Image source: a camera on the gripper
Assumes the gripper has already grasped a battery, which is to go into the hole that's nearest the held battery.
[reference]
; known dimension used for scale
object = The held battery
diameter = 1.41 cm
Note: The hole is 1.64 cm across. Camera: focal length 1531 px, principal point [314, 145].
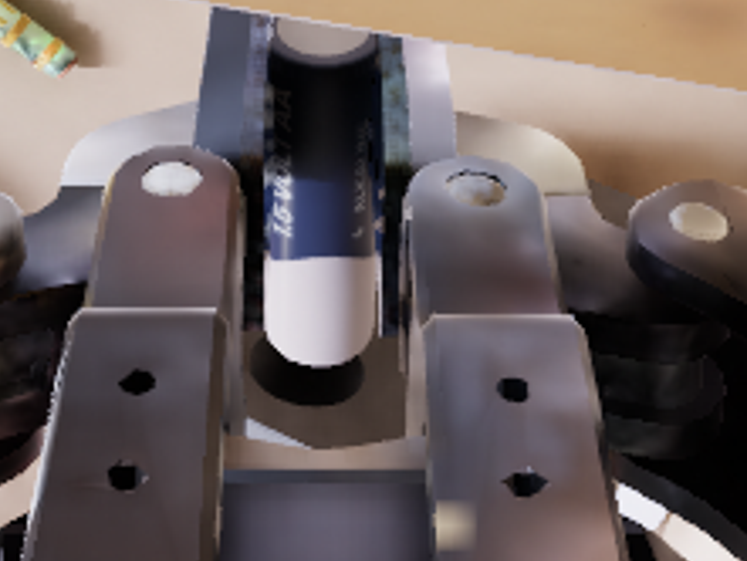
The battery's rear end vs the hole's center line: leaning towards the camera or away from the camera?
towards
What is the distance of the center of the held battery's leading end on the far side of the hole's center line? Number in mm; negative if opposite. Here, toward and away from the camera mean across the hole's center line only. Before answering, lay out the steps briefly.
Leading end at [319, 332], hole at [306, 366]
Gap along the axis ≈ 11.2 mm
Pushed straight in, it lands at [307, 396]
Its miss has a component of 29.4 px towards the camera
Scale that way ≈ 4.81 px/mm
Offset = 29.4 / 4.81 = 6.1 mm
Final answer: -6.1
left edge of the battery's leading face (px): [267, 327]
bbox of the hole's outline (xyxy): [248, 328, 364, 407]
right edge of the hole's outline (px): [364, 377]
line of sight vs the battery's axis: 42°
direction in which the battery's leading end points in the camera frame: [-0.01, 0.75, 0.66]
